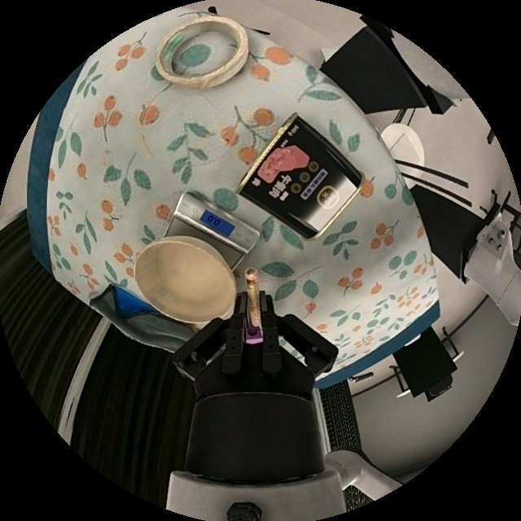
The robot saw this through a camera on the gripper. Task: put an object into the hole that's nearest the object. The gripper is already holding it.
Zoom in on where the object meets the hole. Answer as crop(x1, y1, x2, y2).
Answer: crop(210, 270, 310, 370)
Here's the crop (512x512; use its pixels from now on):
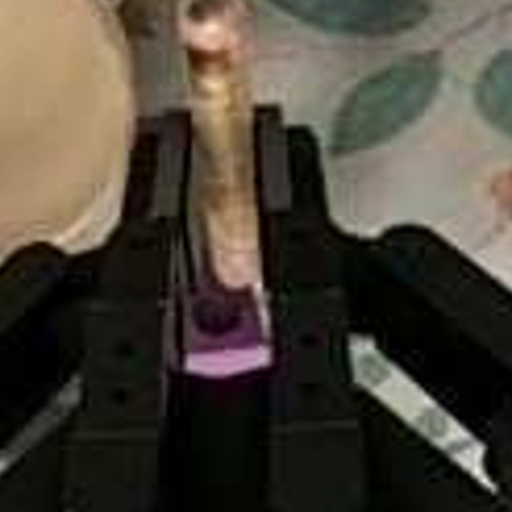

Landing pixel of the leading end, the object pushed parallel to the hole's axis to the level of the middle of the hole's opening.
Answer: [237, 292]

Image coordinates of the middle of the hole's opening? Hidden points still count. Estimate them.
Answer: [216, 313]

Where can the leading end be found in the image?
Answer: [240, 272]

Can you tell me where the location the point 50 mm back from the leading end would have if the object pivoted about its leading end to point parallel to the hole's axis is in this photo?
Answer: [265, 134]

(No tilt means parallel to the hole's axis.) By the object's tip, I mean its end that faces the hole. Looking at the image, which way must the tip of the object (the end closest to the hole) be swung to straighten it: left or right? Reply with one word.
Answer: left

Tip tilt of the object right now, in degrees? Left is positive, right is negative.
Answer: -10°

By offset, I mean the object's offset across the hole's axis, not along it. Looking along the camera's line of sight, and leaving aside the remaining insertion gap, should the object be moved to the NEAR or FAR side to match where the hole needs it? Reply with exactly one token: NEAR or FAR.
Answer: NEAR

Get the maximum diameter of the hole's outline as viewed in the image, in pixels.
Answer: 54 px

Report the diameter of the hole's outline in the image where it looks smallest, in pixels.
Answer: 44 px

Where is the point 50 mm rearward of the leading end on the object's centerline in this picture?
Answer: [224, 132]

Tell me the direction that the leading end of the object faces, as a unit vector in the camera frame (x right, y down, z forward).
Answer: [0.05, 0.83, 0.56]
